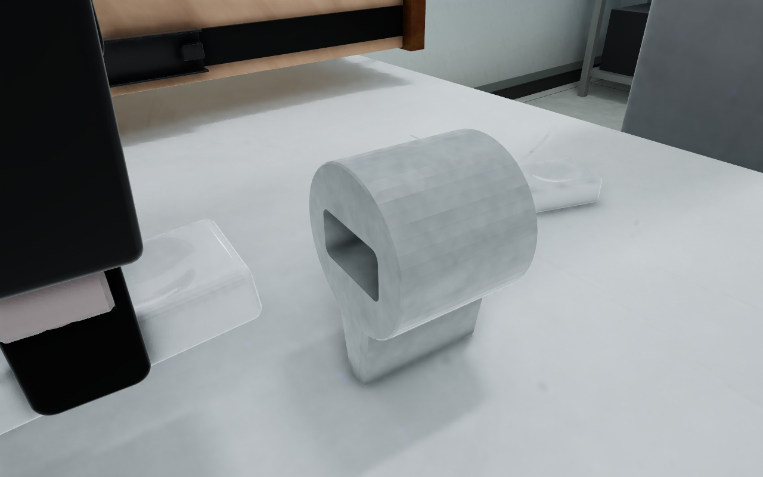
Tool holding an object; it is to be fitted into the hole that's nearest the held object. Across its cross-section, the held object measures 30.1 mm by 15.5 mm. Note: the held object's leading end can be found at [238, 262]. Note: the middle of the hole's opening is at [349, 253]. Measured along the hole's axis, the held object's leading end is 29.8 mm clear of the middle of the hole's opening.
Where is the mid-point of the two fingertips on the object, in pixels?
[87, 343]

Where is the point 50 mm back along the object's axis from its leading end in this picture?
[17, 351]

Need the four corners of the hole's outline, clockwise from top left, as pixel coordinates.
[322, 205], [378, 254], [378, 305], [326, 252]

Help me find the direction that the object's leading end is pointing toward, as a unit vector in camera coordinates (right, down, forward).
[0.83, -0.36, 0.42]

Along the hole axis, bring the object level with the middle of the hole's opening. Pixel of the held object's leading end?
[341, 230]

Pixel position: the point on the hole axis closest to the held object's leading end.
[247, 288]

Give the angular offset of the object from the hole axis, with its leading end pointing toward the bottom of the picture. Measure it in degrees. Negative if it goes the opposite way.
-4

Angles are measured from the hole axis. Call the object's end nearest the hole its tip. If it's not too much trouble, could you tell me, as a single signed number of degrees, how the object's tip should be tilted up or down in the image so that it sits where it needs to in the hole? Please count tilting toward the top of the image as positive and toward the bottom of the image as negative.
-4°

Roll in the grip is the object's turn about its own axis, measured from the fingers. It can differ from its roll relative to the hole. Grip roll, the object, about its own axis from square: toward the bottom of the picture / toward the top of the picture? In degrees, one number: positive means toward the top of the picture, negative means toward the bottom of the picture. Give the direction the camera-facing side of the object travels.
-1

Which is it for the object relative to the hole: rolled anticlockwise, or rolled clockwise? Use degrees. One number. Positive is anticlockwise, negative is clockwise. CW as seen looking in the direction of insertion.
-2

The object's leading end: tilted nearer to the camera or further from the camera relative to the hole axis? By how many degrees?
nearer, 2°

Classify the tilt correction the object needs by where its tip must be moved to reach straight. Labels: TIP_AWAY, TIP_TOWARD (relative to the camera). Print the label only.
TIP_AWAY
